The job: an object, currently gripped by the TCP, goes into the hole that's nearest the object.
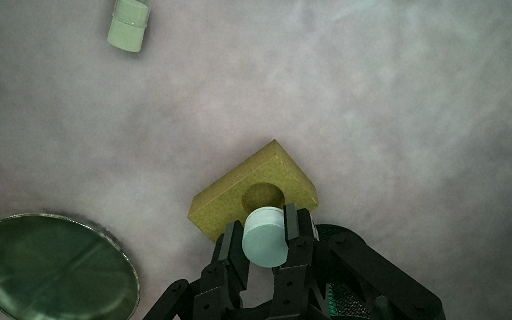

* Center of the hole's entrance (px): (263, 201)
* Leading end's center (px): (269, 228)
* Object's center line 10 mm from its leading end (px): (268, 237)
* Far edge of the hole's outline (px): (263, 219)
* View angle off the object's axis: 30°
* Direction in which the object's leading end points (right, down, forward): [0.07, -0.33, 0.94]
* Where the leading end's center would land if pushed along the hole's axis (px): (268, 197)
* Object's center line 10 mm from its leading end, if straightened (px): (269, 239)
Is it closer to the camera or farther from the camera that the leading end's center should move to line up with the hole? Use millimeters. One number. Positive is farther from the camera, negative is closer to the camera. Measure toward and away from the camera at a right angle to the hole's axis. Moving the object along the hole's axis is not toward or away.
3.2
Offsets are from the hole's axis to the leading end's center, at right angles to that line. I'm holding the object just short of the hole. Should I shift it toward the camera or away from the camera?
I should shift it away from the camera.
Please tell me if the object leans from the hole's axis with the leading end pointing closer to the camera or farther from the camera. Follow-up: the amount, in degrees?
7° farther
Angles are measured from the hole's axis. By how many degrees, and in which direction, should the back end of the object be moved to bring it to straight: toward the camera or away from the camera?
7°, away from the camera
